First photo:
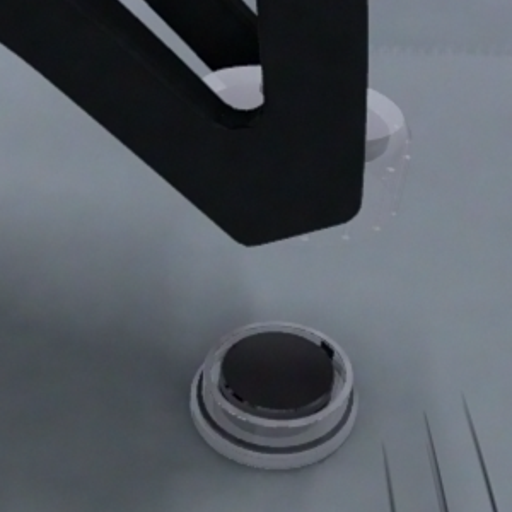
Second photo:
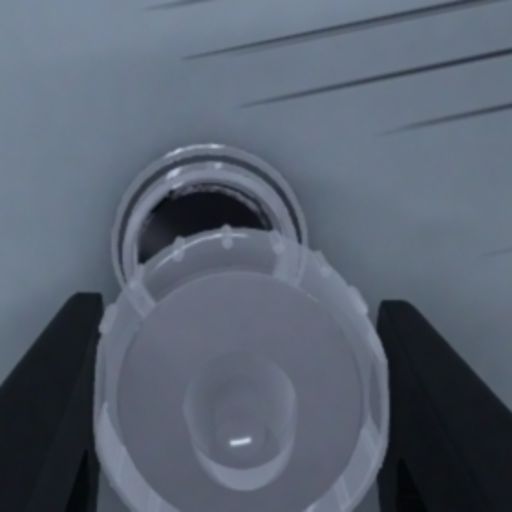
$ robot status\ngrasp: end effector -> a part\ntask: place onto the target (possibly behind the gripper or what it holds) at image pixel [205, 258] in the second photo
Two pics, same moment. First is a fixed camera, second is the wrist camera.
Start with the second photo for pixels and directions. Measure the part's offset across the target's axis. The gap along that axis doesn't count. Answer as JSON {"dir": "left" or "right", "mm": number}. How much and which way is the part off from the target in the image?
{"dir": "right", "mm": 3}

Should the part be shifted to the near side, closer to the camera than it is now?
Yes

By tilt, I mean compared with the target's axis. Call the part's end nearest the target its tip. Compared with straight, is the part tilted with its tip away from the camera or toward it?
It's tilted with its tip away from the camera.

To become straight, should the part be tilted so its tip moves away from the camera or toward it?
It should be tilted so its tip moves toward the camera.

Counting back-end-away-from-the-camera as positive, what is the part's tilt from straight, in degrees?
-6 degrees
